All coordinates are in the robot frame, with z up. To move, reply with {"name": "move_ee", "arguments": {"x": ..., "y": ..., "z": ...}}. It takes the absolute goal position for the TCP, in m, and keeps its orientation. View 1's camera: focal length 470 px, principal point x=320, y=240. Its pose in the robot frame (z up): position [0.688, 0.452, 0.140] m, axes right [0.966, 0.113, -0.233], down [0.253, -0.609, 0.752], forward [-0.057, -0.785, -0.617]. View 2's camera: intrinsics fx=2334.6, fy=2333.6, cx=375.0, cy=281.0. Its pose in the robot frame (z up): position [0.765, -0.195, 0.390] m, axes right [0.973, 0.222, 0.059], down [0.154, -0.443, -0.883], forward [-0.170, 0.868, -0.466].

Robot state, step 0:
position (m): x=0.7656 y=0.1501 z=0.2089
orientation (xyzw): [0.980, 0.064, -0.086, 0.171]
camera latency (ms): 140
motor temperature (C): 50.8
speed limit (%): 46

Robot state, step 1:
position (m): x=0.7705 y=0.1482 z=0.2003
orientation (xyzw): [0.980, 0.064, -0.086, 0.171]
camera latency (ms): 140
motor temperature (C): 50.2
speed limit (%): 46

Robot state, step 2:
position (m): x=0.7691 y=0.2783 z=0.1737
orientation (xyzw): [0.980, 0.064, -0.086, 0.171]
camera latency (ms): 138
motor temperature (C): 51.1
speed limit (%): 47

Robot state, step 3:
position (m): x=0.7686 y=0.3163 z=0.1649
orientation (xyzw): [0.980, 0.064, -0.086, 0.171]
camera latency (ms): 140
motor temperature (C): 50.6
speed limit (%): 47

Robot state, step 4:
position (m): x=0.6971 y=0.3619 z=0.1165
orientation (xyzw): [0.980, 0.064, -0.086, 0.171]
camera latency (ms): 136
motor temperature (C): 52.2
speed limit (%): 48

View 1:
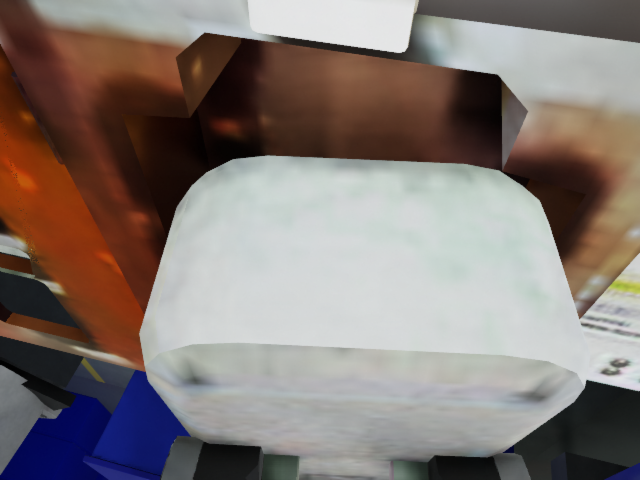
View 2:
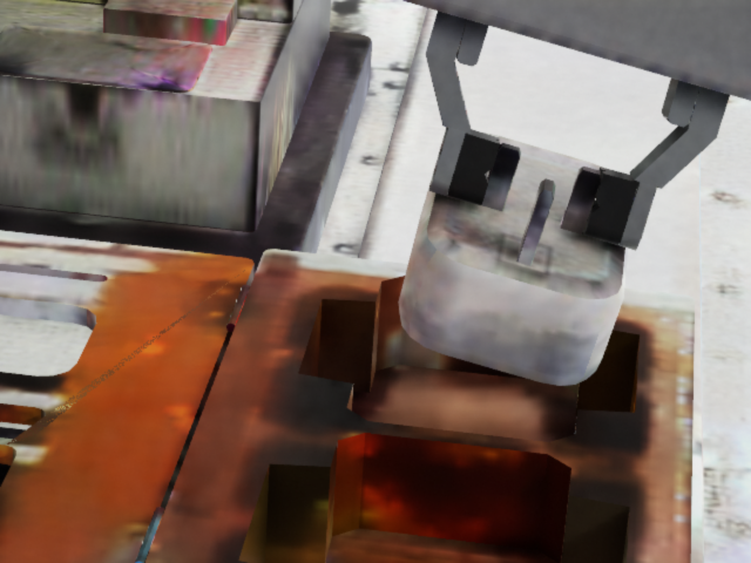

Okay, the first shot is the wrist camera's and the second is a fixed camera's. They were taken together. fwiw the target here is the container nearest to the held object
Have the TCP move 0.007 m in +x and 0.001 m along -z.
{"name": "move_ee", "arguments": {"x": 0.7041, "y": 0.3619, "z": 0.1155}}

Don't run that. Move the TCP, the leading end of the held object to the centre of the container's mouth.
{"name": "move_ee", "arguments": {"x": 0.6907, "y": 0.3605, "z": 0.0991}}

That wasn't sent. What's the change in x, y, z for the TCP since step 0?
x=-0.0685 y=0.2118 z=-0.0924
